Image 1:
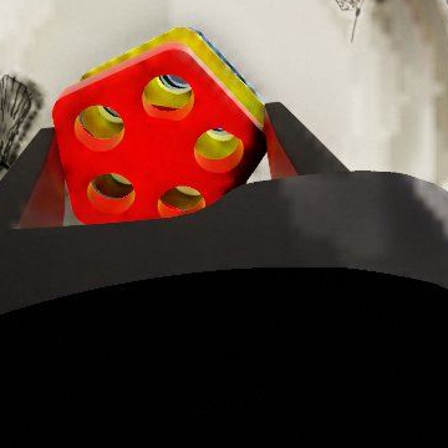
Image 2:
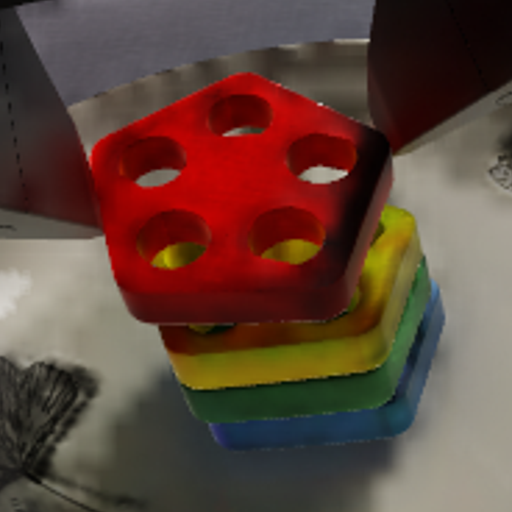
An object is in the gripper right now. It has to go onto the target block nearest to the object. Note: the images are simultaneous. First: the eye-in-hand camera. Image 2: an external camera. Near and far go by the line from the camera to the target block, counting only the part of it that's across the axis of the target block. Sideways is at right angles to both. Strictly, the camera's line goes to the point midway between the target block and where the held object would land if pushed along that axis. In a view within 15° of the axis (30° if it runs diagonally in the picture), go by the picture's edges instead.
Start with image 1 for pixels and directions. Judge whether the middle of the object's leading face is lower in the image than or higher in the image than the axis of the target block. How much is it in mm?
lower, 2.5 mm

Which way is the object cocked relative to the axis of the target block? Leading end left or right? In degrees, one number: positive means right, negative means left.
-2

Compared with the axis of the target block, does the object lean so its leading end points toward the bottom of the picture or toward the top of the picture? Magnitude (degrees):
up, 13 deg

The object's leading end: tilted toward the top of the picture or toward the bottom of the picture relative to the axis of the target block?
up
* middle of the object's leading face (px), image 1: (156,144)
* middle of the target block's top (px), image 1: (168,126)
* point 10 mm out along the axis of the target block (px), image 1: (167,133)
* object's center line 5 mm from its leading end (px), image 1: (155,153)
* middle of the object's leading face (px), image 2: (242,214)
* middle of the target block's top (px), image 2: (271,258)
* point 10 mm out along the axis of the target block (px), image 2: (259,212)
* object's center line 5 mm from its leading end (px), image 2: (236,193)
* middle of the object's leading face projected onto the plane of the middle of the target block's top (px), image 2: (257,269)
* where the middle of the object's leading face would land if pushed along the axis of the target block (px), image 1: (157,135)

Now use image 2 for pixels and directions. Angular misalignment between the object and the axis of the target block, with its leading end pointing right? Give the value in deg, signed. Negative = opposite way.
-1
